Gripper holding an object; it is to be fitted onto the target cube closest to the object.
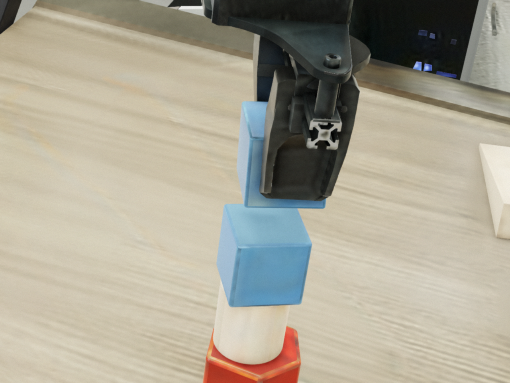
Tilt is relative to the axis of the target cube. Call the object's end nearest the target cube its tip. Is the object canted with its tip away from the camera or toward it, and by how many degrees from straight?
Tip toward the camera, 3°

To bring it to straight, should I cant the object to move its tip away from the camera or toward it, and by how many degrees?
Tip away from the camera, 3°

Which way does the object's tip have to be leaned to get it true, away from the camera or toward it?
Away

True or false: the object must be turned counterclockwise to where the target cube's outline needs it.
True

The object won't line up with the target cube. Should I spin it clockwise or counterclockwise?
Spin it 7° counterclockwise.

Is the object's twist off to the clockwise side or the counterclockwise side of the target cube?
clockwise

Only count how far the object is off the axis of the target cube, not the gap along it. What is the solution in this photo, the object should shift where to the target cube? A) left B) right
A

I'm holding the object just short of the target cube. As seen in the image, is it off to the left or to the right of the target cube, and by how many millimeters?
To the right, 2.6 mm

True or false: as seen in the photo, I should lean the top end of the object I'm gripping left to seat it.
False

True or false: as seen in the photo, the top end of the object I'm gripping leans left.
True

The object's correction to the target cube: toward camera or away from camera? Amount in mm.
Away from camera, 3.2 mm.

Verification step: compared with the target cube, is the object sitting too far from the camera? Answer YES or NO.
NO
